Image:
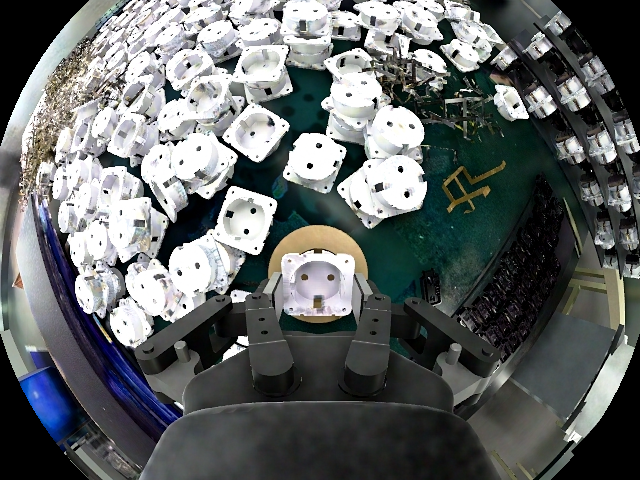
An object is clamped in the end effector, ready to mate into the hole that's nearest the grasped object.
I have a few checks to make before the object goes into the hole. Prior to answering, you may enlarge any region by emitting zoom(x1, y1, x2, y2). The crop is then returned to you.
zoom(290, 230, 390, 330)
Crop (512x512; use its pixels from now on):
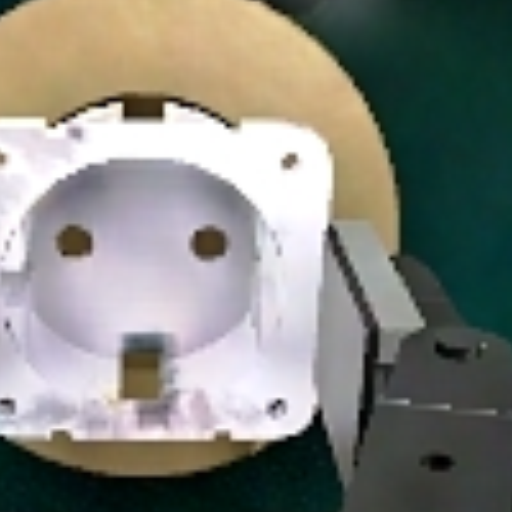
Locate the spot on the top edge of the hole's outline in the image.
(142,92)
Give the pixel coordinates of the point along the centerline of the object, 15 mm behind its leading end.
(142,281)
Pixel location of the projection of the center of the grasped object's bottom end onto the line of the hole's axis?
(142,241)
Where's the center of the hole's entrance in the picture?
(142,235)
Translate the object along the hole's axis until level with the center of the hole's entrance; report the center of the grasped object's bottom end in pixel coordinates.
(142,233)
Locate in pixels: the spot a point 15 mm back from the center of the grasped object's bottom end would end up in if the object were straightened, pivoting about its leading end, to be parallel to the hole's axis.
(140,258)
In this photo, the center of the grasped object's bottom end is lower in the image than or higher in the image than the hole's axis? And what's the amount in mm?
0 mm
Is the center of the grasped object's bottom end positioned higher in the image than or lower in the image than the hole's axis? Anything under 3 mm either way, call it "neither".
neither
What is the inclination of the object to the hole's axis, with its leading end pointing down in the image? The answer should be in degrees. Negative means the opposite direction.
-12
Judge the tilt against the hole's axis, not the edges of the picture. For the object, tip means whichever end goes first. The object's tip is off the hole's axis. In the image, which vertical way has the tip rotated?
Up
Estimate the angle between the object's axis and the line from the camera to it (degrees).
21°
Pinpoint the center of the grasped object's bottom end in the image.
(142,239)
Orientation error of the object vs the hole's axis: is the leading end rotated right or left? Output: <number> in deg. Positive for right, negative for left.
-1
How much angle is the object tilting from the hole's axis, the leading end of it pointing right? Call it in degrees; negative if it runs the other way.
-1
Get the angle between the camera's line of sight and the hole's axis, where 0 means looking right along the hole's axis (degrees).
9°
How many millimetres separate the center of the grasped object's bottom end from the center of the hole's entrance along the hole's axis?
Unclear from nearly end-on: about 0 to 18 mm. A side view would settle it.
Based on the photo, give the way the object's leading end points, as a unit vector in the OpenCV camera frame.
[-0.01, -0.21, 0.98]
